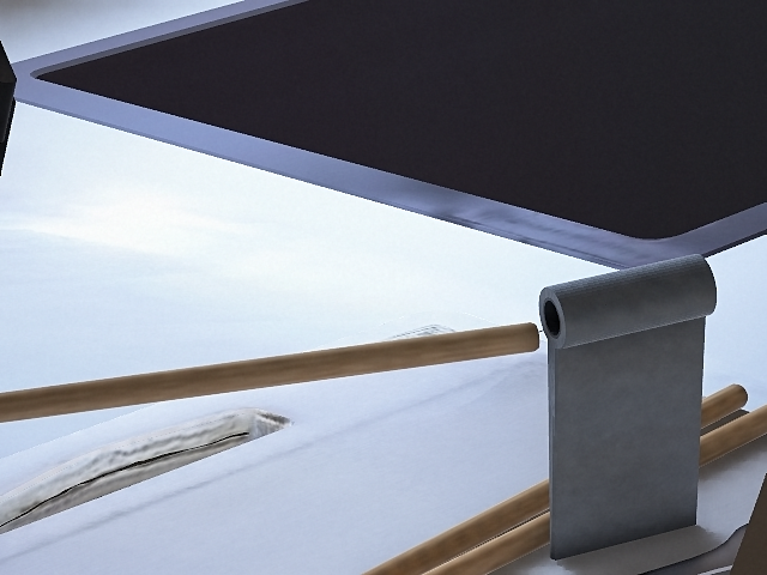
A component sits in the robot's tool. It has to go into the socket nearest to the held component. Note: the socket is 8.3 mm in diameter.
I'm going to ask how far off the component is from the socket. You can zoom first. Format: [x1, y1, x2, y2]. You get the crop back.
[430, 250, 590, 410]
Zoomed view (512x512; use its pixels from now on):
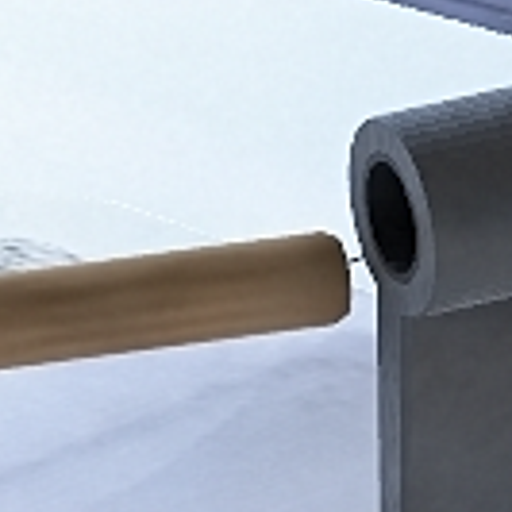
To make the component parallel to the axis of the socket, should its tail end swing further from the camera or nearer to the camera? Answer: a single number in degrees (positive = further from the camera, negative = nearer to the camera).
-8
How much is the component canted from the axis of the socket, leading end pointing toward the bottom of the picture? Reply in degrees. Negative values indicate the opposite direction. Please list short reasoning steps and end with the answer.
Leading end at [342, 276]
20 mm back along its center line: [76, 311]
If it were straight, that would be at [91, 332]
The difference has a component of 23.7 px toward the top of the picture
At about 13.83 px/mm, that's 23.7 / 13.83 = 1.7 mm
Its tail end leans asin(1.7 / 20) = 5° that way, so its leading end points toward the bottom of the picture
Answer: 5
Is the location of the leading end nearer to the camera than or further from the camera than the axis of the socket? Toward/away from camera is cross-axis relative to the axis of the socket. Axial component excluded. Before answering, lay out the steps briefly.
Leading end at [342, 276], socket at [391, 217]
Gap along the axis ≈ 1.2 mm
Pushed straight in, it lands at [357, 273]
Its miss has a component of 45.1 px further from the camera
Scale that way ≈ 5.16 px/mm
Offset = 45.1 / 5.16 = 8.7 mm
Answer: further
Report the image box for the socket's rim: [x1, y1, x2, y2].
[366, 160, 416, 274]
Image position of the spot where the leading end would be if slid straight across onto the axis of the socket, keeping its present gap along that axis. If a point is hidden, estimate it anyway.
[376, 221]
